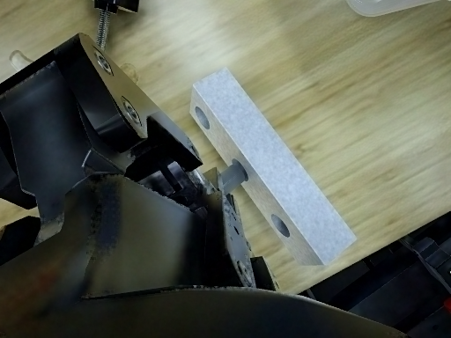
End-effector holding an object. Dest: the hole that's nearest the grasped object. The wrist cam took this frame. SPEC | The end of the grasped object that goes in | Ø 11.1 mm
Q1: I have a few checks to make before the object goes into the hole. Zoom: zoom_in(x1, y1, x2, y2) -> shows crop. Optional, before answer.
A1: zoom_in(200, 140, 300, 240)
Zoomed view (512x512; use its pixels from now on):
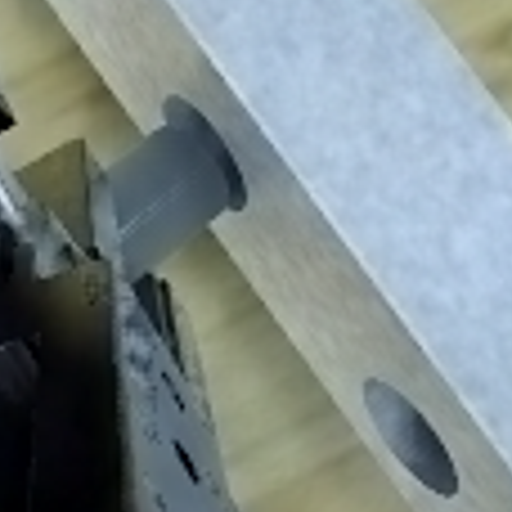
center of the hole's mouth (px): (203, 154)
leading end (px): (192, 167)
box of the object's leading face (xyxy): [154, 123, 231, 211]
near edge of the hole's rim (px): (223, 141)
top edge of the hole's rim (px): (166, 97)
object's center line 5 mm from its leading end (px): (159, 194)
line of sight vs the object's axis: 61°
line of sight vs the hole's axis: 71°
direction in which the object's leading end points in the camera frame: [0.70, -0.55, 0.46]
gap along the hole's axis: 2.1 mm
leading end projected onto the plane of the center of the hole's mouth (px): (208, 157)

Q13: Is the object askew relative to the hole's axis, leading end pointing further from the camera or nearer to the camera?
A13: further

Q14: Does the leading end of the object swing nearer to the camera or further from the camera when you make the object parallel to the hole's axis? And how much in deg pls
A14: 10° nearer

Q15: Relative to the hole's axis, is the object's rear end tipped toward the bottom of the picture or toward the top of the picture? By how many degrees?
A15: 5° down

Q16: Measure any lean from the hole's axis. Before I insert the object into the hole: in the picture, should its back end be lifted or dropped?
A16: Lifted
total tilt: 11°
